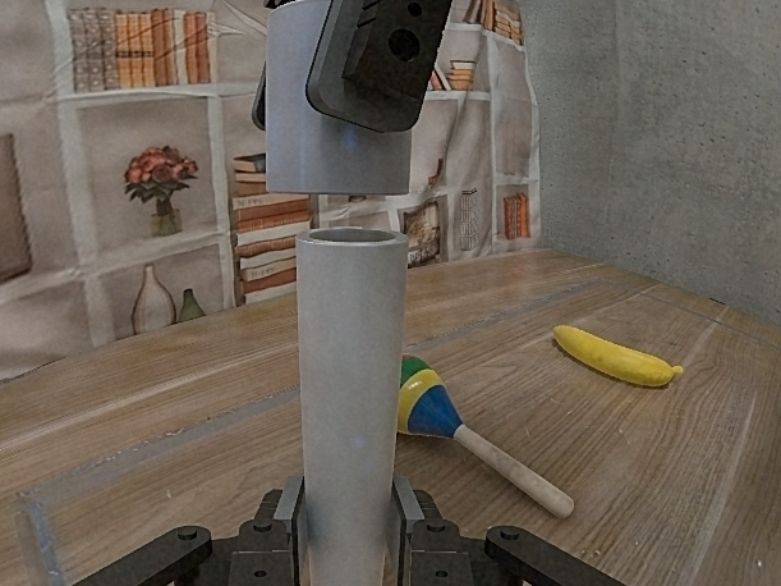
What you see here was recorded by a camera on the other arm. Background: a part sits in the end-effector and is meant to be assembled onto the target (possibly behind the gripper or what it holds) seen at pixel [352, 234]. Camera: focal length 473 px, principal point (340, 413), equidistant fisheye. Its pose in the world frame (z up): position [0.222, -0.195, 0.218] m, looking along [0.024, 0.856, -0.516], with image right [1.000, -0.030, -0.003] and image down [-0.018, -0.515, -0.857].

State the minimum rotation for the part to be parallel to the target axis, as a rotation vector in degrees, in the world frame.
[1, -1, 0]
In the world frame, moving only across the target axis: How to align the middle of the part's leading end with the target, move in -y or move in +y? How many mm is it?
-y, 3.5 mm
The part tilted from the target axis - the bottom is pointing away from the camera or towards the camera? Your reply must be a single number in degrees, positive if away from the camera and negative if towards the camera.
-1
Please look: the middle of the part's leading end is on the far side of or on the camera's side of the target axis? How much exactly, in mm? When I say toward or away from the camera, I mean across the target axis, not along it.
Far side, 3.3 mm
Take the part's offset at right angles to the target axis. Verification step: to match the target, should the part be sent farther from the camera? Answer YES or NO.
NO
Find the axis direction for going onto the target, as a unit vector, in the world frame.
[0.00, 0.00, -1.00]
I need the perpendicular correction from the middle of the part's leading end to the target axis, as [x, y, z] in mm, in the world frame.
[3.3, -3.5, 0.0]
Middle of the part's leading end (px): (337, 191)
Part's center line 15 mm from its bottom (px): (338, 130)
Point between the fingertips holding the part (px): (324, 103)
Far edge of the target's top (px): (351, 226)
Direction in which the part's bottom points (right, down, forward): [-0.02, 0.87, 0.50]
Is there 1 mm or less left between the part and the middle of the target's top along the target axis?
No
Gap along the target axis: 10.2 mm
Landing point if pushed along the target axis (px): (337, 232)
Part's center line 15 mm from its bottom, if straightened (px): (337, 130)
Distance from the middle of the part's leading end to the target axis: 4.8 mm
